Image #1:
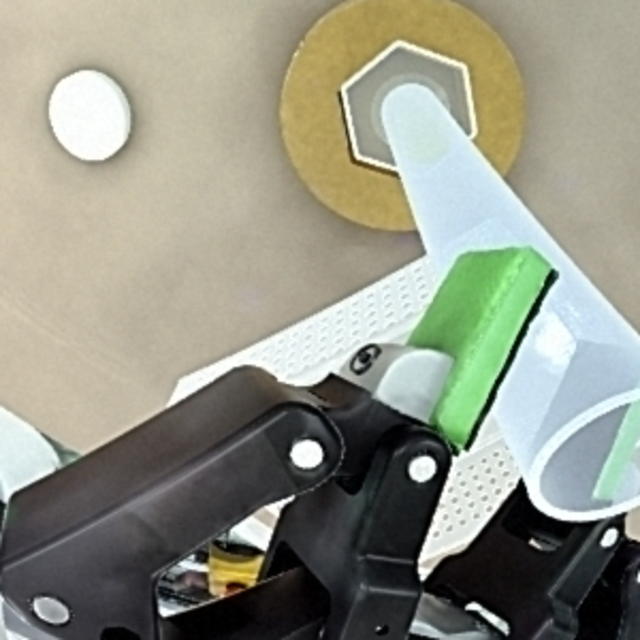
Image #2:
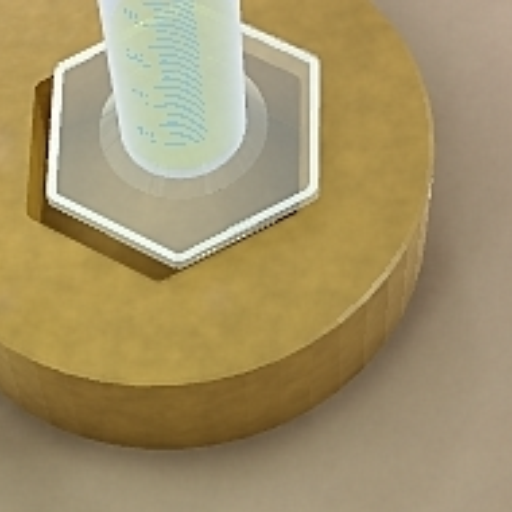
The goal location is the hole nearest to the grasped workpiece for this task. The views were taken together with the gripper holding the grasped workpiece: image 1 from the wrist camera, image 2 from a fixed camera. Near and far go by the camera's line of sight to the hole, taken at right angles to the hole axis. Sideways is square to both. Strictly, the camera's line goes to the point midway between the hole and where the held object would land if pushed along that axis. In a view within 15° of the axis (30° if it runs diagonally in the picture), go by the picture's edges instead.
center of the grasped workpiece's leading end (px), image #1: (409, 110)
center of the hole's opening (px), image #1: (405, 117)
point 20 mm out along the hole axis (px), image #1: (410, 127)
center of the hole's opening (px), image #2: (164, 146)
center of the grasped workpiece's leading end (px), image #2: (184, 134)
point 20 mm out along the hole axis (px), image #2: (158, 101)
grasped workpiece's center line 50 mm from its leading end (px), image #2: (170, 13)
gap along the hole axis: 4.7 mm
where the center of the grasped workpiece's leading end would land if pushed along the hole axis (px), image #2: (185, 145)
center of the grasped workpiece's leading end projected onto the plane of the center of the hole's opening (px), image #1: (408, 108)
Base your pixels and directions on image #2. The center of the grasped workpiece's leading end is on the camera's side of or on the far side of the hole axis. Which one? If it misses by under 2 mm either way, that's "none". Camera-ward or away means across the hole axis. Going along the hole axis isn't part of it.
none
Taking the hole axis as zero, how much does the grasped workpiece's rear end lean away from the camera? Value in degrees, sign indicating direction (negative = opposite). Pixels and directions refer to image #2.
0
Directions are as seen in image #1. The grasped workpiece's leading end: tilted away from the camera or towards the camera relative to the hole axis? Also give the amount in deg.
towards, 1 degree
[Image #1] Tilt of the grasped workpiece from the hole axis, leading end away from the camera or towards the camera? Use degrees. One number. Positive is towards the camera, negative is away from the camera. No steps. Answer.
1
